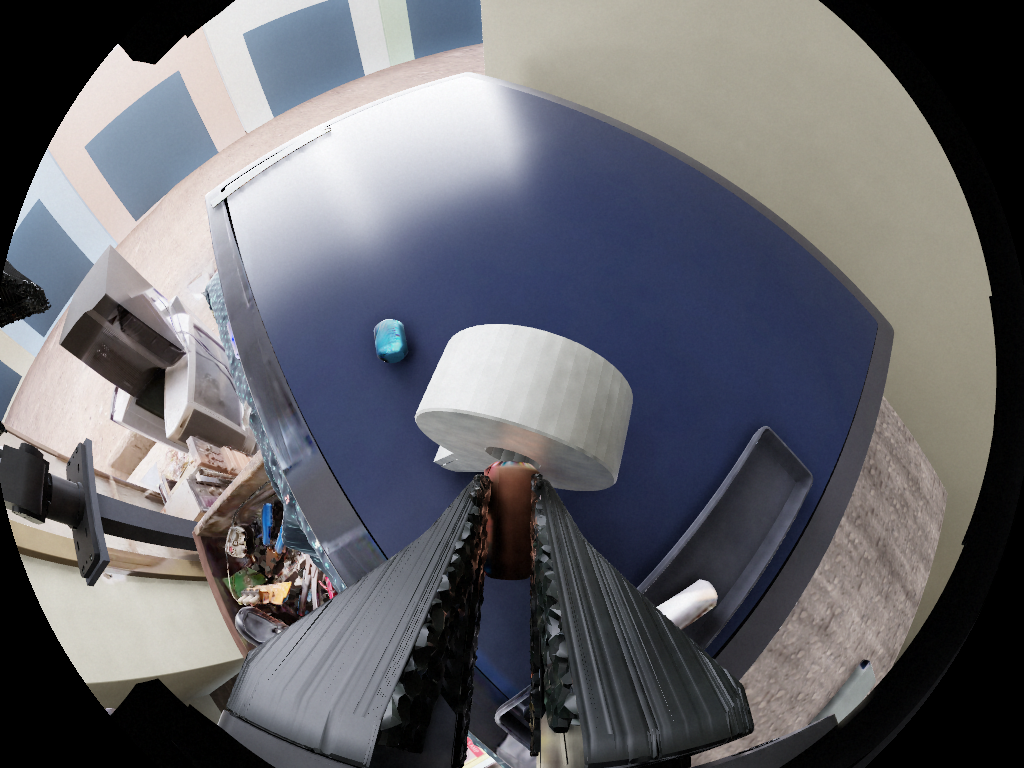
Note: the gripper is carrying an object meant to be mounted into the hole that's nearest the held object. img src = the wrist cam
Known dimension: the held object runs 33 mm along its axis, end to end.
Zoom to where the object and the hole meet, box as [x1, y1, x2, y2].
[350, 380, 580, 610]
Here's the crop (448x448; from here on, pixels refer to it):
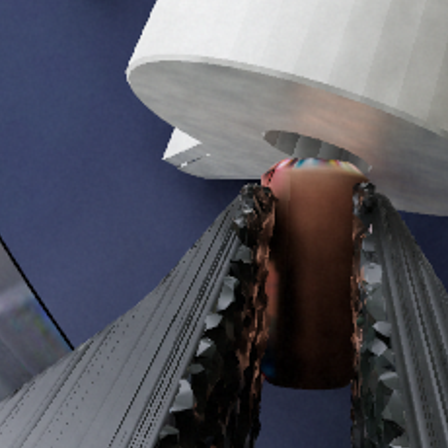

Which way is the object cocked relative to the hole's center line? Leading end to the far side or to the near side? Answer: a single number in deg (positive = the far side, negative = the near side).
-3

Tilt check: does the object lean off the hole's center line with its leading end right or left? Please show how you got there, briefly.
Leading end at (316, 164)
30 mm back along its center line: (307, 364)
If it were straight, that would be at (251, 355)
The difference has a component of 56.1 px right
At about 7.01 px/mm, that's 56.1 / 7.01 = 8.0 mm
Its back end leans asin(8.0 / 30) = 15° that way, so its leading end points left
Final answer: left
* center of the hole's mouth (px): (316, 152)
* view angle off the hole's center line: 77 degrees
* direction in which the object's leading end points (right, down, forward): [0.04, -0.93, 0.37]
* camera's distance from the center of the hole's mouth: 10.7 cm
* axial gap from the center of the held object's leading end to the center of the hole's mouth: 2.0 mm
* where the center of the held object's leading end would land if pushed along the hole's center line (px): (320, 151)
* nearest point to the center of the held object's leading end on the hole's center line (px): (312, 165)
